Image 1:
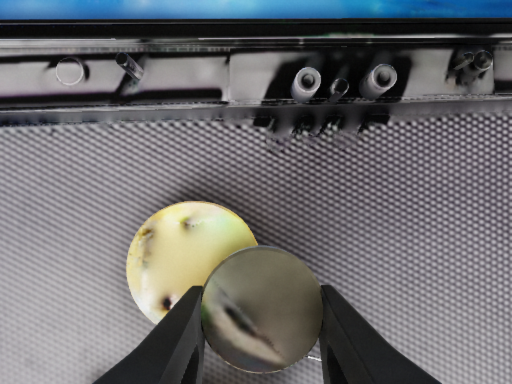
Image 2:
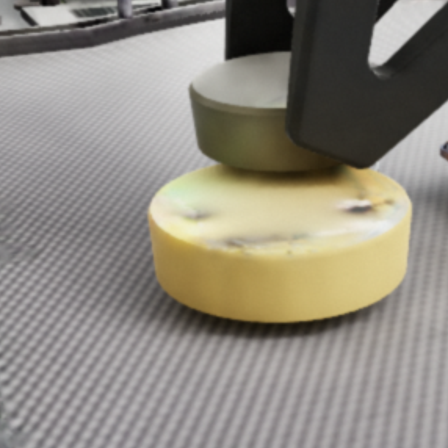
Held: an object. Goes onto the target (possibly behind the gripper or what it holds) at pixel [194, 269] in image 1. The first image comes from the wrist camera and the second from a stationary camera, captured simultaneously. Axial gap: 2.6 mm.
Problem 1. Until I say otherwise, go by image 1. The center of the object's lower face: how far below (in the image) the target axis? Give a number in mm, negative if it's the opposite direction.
8
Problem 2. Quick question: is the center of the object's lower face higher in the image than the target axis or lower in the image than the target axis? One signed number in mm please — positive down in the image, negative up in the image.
8
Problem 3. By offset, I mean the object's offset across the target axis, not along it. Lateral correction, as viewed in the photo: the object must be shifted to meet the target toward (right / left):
Left
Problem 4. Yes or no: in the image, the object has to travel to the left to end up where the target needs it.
Yes
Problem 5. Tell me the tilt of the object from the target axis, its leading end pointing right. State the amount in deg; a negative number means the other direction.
0.2
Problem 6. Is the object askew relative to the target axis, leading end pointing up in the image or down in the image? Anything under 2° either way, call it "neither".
neither
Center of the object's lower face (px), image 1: (261, 300)
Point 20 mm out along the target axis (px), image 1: (181, 288)
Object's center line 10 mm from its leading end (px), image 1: (261, 311)
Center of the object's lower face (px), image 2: (291, 137)
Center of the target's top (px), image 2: (279, 199)
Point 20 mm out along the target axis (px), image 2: (276, 69)
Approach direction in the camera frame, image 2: [0.02, 0.93, 0.36]
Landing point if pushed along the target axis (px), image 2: (291, 151)
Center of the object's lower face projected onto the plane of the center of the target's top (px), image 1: (261, 297)
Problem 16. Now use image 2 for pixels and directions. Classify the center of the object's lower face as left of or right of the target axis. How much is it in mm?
Right, 2 mm
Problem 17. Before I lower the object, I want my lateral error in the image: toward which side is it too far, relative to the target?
The right.
